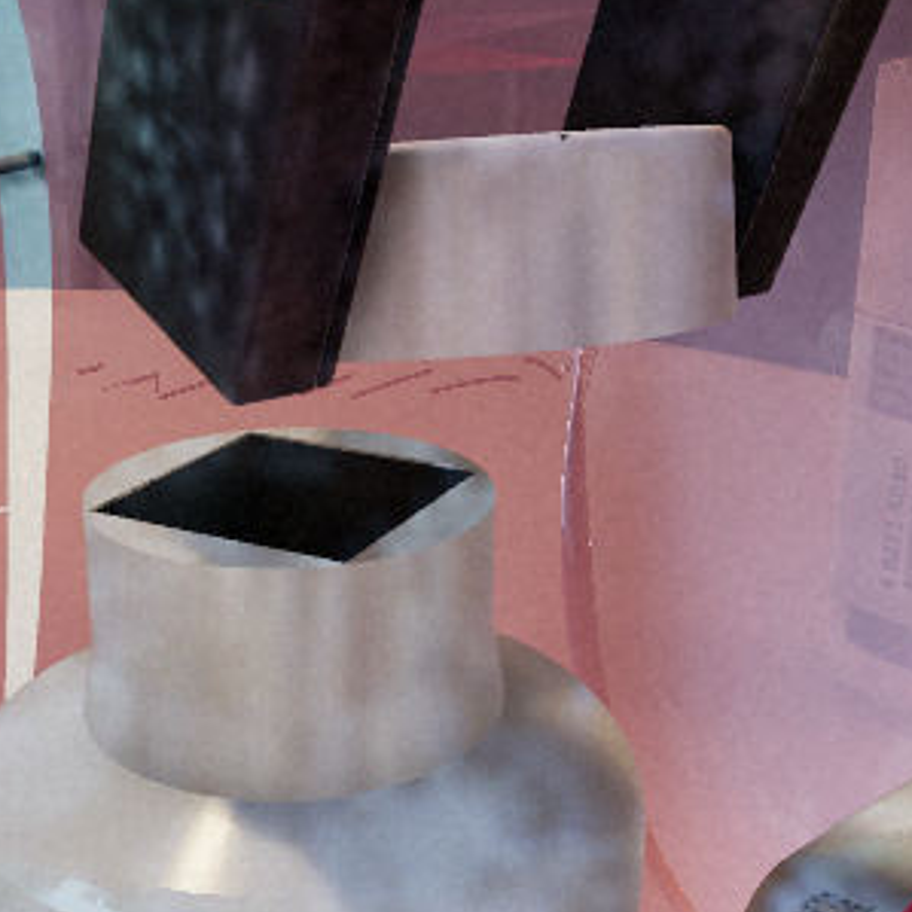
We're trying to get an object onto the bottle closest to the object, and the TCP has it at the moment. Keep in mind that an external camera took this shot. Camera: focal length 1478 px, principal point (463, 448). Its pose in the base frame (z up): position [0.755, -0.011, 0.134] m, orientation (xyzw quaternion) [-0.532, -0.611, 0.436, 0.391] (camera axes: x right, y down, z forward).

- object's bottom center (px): (472, 324)
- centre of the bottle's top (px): (291, 489)
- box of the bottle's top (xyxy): [83, 427, 496, 569]
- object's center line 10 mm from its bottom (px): (463, 187)
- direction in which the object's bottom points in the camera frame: [0.07, 0.98, 0.18]
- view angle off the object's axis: 84°
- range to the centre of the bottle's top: 11.0 cm
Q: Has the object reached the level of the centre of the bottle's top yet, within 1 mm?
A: no
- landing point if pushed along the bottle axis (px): (470, 475)
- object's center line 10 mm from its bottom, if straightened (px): (474, 189)
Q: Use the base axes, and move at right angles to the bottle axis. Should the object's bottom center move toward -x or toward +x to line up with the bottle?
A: +x
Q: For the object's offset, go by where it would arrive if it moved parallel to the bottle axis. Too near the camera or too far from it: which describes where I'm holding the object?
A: Too far from it.
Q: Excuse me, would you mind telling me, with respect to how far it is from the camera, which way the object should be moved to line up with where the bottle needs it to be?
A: Nearer the camera
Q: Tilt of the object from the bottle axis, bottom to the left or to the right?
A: right
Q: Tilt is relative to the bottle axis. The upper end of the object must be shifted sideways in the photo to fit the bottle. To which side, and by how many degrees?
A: Right, 4°
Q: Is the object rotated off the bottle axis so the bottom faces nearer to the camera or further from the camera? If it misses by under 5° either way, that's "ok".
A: nearer
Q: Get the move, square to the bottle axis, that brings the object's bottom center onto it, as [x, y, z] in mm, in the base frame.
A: [5.3, -12.6, 0.0]
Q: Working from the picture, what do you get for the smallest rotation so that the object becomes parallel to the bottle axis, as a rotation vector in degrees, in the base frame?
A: [-6, 7, 0]
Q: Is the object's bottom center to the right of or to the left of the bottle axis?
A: right
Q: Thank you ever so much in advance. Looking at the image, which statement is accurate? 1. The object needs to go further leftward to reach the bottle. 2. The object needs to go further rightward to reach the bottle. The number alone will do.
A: 1
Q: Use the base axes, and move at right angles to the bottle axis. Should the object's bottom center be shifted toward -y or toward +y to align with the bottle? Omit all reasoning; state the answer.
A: -y
